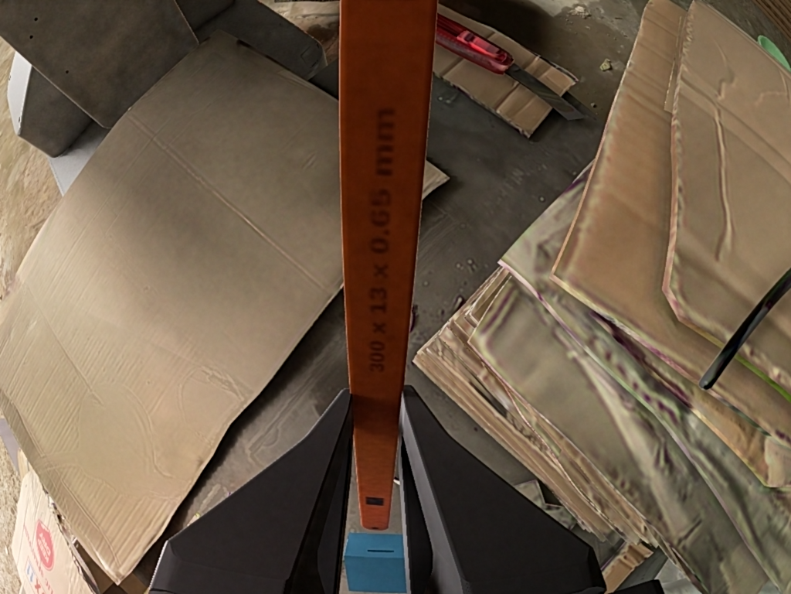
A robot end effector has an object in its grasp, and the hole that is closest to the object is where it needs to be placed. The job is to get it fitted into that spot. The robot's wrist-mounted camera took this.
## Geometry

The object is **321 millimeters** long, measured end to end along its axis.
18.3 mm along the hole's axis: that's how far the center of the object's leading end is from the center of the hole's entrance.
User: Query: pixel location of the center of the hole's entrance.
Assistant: (380, 551)
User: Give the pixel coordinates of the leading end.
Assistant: (375, 529)
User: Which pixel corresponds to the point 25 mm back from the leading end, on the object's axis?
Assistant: (375, 516)
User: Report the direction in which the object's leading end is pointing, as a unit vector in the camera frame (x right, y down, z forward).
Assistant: [-0.05, 0.77, 0.64]
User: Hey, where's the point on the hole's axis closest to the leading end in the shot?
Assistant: (379, 529)
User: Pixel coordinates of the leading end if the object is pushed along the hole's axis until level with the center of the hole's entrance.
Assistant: (376, 551)
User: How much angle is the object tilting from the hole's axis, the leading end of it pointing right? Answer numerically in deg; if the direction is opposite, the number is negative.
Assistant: -1.3
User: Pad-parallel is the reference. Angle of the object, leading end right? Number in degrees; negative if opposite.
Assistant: 0.6
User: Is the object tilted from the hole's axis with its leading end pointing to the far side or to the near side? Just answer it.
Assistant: Far side
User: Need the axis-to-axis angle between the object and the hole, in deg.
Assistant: 31.2
